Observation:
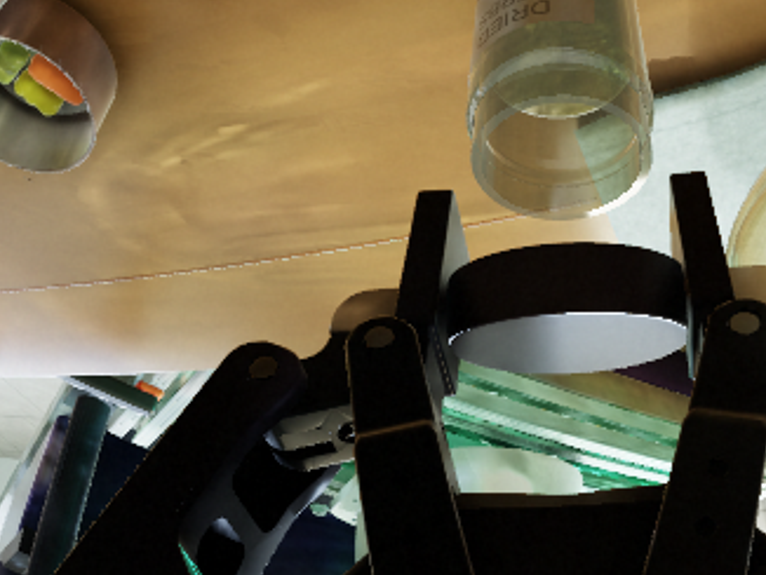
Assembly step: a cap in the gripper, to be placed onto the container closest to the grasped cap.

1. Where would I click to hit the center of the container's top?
(561, 162)

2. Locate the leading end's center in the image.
(566, 285)

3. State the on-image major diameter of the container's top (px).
181 px

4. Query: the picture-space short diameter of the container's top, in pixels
123 px

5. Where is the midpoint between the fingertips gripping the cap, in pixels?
(565, 214)

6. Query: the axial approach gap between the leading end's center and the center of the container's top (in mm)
32.1 mm

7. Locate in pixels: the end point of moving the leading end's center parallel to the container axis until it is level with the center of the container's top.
(562, 162)

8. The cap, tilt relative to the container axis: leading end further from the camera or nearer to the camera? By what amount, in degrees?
nearer, 16°

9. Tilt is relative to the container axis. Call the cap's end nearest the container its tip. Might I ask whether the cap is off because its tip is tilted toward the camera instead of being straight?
Yes
